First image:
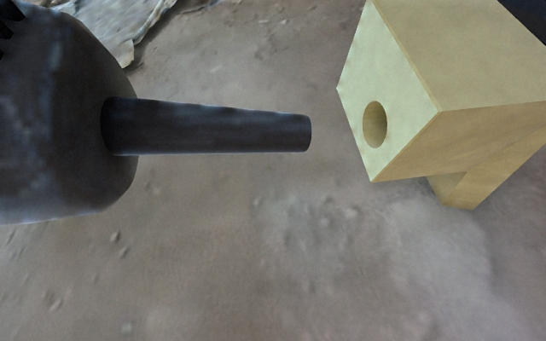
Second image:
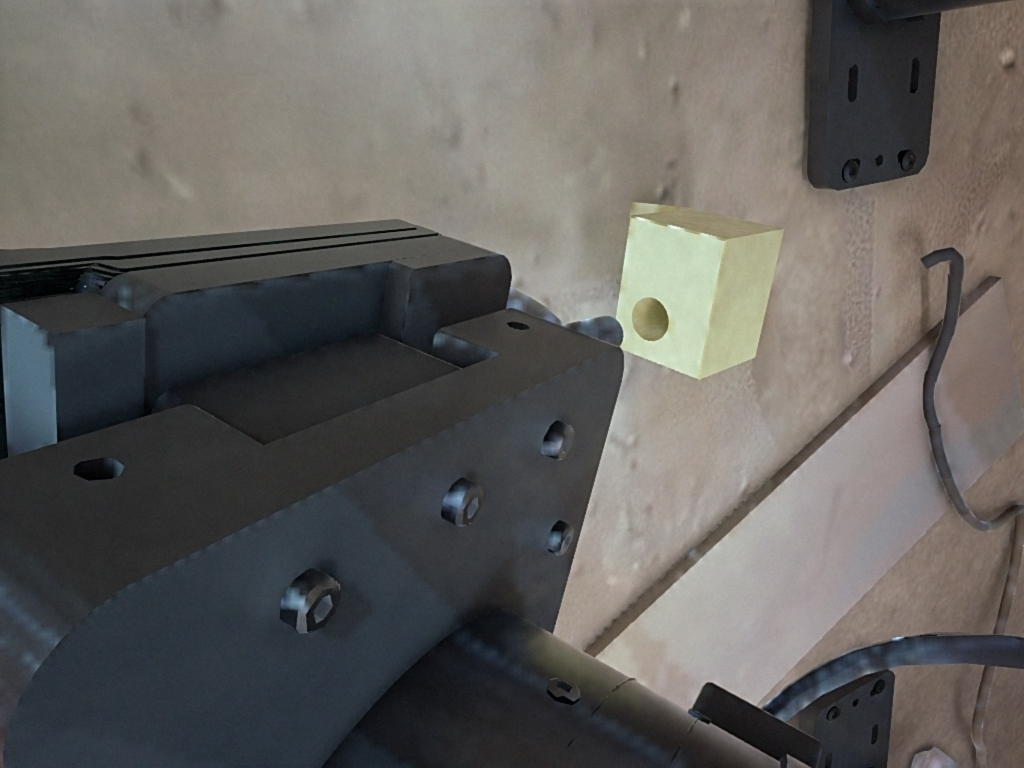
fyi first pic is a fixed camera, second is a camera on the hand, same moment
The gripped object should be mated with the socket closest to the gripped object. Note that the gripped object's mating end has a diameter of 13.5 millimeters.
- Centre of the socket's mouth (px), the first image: [373, 125]
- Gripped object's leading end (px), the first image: [306, 133]
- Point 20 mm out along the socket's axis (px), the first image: [313, 131]
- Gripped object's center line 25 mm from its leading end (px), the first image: [225, 130]
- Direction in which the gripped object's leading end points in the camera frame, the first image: [0.98, 0.01, 0.18]
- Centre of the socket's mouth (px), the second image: [649, 319]
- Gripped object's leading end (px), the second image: [608, 333]
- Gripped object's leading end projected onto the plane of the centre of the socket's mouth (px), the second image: [649, 321]
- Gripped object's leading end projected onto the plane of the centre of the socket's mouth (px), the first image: [374, 126]

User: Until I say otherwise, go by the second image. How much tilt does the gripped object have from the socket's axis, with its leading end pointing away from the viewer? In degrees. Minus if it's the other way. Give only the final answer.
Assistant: 9

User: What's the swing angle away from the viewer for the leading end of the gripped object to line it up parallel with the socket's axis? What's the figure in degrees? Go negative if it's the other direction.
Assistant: -9

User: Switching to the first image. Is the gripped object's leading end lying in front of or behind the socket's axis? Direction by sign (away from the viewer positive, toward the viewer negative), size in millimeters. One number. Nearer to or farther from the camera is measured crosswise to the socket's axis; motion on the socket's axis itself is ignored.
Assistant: -1
